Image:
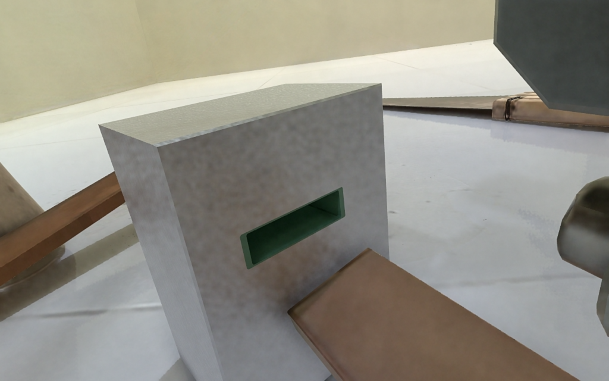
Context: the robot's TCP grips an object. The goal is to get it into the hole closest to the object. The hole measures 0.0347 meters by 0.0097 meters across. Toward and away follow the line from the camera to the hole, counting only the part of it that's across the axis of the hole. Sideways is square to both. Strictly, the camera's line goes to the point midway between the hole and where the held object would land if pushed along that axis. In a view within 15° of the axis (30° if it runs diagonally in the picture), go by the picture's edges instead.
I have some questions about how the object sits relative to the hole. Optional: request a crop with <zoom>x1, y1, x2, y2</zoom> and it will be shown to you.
<zoom>210, 31, 560, 381</zoom>
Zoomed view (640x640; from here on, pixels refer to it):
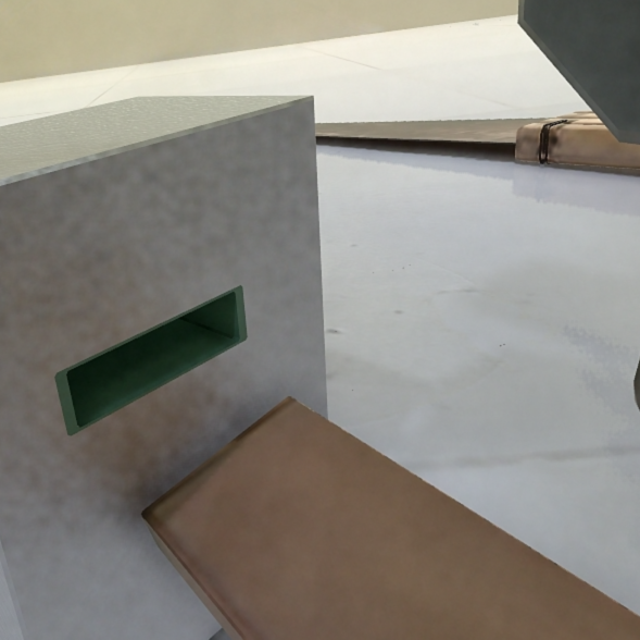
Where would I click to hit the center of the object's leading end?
[223, 465]
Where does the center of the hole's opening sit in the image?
[162, 354]
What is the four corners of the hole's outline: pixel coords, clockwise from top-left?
[65, 372], [235, 290], [240, 340], [78, 428]
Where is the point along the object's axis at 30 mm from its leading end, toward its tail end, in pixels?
[345, 572]
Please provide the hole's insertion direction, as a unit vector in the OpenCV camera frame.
[-0.64, -0.22, 0.74]
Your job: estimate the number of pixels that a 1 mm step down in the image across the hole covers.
6.2
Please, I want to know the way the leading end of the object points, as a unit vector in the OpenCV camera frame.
[-0.50, -0.27, 0.82]
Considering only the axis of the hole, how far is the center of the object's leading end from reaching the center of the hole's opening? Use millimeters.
4.3 mm
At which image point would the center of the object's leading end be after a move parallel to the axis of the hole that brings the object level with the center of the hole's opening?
[206, 455]
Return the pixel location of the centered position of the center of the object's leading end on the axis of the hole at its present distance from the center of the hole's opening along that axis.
[179, 362]
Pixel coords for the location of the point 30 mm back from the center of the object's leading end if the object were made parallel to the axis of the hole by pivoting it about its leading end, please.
[371, 552]
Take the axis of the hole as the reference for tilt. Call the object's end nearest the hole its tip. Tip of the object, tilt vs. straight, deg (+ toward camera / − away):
-7°
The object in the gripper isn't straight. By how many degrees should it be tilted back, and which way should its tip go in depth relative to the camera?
7°, tip toward the camera
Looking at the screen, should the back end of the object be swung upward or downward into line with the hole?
upward
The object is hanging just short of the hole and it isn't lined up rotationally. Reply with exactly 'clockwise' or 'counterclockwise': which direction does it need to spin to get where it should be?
clockwise
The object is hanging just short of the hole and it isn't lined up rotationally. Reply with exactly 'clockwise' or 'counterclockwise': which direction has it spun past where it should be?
counterclockwise
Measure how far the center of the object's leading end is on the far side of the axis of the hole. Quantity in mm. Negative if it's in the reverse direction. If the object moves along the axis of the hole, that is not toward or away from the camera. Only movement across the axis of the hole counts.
21.6
